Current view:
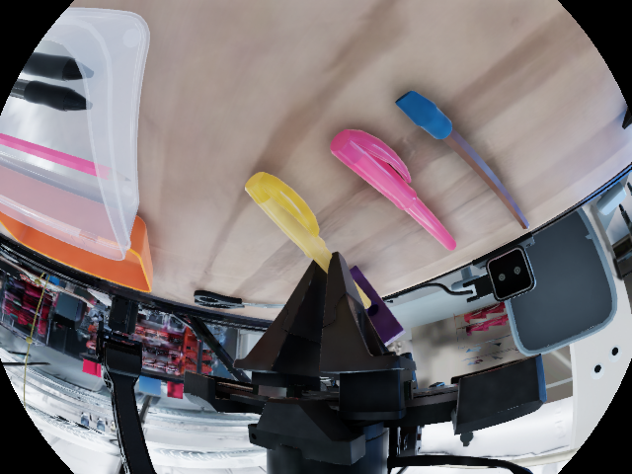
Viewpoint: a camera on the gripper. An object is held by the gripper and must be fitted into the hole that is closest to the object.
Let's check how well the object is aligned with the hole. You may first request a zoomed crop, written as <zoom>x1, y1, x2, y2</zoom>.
<zoom>320, 240, 420, 340</zoom>
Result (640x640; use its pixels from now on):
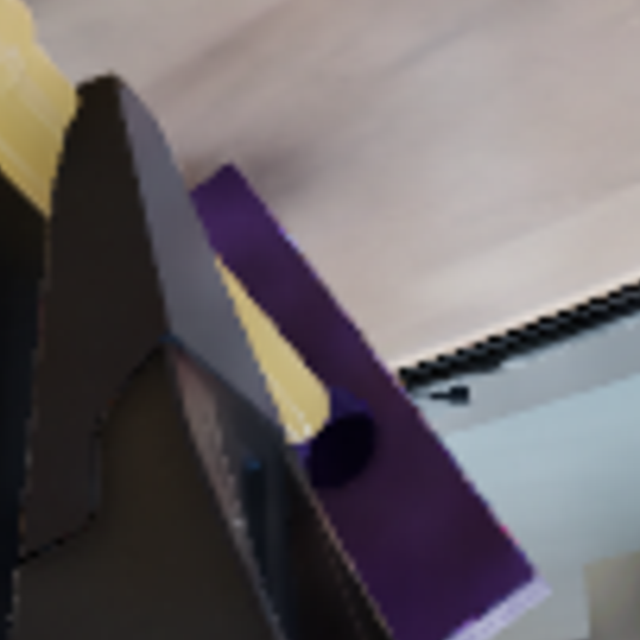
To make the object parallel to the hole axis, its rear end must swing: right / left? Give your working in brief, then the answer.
Leading end at (298, 413)
50 mm back along its center line: (133, 233)
If it were straight, that would be at (171, 309)
The difference has a component of 38.1 px left
At about 9.69 px/mm, that's 38.1 / 9.69 = 3.9 mm
Its rear end leans asin(3.9 / 50) = 4° that way, so its leading end points right
=> Right
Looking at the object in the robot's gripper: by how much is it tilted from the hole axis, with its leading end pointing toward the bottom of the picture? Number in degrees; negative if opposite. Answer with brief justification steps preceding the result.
Leading end at (298, 413)
50 mm back along its center line: (133, 233)
If it were straight, that would be at (171, 309)
The difference has a component of 85.3 px toward the top of the picture
At about 9.55 px/mm, that's 85.3 / 9.55 = 8.9 mm
Its rear end leans asin(8.9 / 50) = 10° that way, so its leading end points toward the bottom of the picture
=> 10
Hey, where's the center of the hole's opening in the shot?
(324, 438)
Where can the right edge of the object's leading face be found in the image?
(332, 407)
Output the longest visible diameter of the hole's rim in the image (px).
108
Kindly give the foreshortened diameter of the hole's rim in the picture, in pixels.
100
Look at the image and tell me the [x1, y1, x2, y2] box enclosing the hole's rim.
[273, 386, 376, 490]
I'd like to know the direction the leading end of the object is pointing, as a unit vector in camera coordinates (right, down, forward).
[0.50, 0.58, 0.64]
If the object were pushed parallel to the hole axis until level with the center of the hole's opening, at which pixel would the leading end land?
(309, 423)
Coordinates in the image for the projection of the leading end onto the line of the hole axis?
(313, 429)
